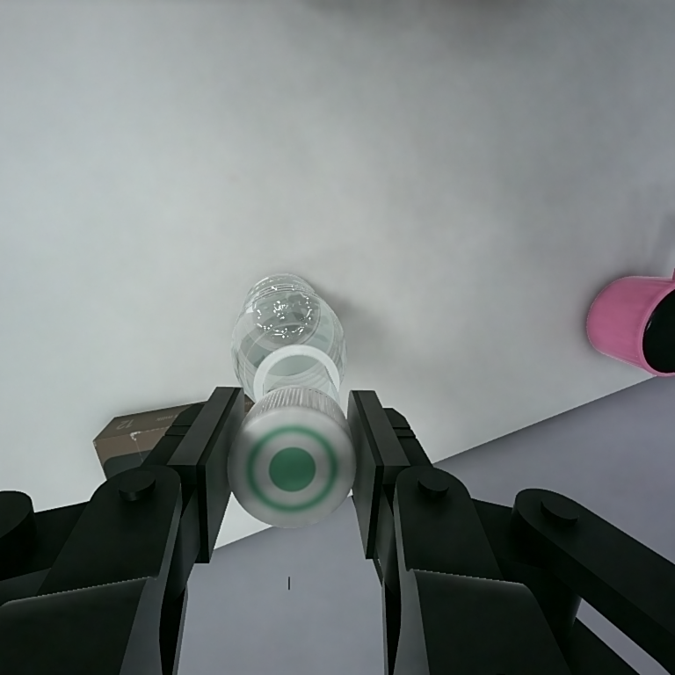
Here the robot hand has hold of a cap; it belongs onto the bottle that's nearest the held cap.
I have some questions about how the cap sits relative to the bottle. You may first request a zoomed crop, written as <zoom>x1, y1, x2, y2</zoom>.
<zoom>220, 350, 390, 520</zoom>
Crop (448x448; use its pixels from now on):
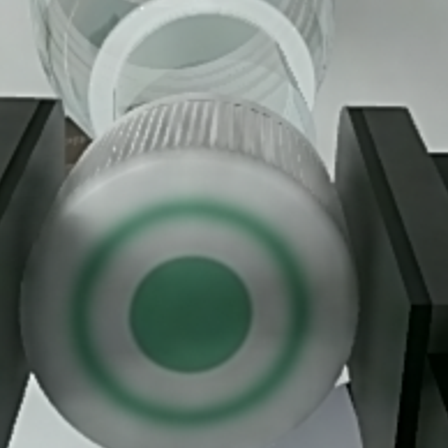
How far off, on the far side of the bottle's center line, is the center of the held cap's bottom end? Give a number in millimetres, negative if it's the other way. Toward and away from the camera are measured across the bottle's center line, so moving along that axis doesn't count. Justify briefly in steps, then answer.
Leading end at (201, 226), bottle at (217, 154)
Gap along the axis ≈ 13.9 mm
Pushed straight on, it lands at (191, 166)
Its miss has a component of 6.2 px away from the camera
Scale that way ≈ 7.32 px/mm
Offset = 6.2 / 7.32 = 0.8 mm
Answer: +0.8
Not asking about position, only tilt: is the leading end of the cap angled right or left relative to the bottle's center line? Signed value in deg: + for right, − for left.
+6
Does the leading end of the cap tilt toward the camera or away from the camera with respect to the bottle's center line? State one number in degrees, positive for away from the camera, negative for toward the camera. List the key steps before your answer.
If it were straight, the cap would be seen about 31° from end-on
It's seen about 22° from end-on
Its back end leans 31 - 22 = 9° toward the camera, so its leading end points away from the camera
Answer: +9
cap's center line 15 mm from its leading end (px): (194, 290)
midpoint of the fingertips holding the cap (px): (199, 211)
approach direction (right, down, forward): [-0.20, -0.26, 0.94]
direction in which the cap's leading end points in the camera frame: [-0.08, -0.11, 0.99]
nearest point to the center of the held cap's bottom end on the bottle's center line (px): (230, 212)
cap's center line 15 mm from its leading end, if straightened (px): (214, 312)
